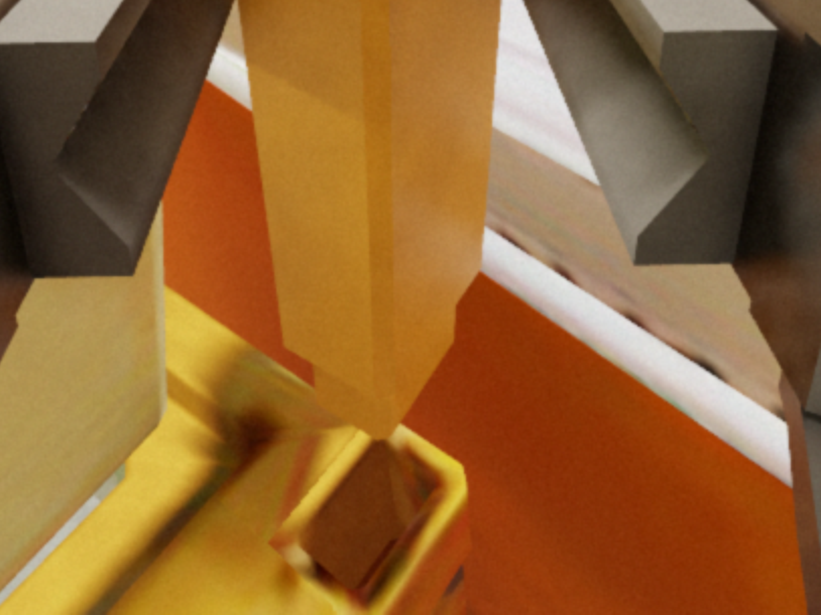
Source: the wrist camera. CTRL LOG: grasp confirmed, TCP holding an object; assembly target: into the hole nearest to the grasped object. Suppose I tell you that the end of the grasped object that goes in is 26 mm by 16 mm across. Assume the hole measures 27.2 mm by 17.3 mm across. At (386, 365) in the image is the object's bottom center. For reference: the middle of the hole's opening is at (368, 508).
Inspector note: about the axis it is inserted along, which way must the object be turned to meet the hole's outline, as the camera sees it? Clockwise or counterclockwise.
clockwise
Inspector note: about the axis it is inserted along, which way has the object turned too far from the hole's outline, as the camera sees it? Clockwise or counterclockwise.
counterclockwise
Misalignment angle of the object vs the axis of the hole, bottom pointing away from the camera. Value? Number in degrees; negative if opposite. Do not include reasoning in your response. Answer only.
+2
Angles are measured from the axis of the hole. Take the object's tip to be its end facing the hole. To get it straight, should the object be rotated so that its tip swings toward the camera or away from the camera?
Toward the camera
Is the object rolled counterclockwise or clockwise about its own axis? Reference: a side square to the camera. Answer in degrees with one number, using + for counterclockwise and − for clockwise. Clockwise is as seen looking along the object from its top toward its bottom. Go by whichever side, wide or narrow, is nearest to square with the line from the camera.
-34
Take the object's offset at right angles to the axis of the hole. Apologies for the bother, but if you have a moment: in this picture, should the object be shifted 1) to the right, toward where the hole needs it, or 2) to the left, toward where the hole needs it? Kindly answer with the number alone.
2
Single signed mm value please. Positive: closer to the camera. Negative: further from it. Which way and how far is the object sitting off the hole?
-7.4
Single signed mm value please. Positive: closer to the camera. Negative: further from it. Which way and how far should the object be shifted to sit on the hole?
7.4
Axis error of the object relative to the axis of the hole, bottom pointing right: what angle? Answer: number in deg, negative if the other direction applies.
-4
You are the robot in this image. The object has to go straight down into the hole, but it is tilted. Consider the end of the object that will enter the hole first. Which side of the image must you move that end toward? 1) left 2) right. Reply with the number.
2
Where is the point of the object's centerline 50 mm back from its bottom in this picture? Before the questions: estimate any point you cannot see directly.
(382, 170)
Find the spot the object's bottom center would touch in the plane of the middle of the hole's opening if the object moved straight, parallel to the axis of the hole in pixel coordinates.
(401, 464)
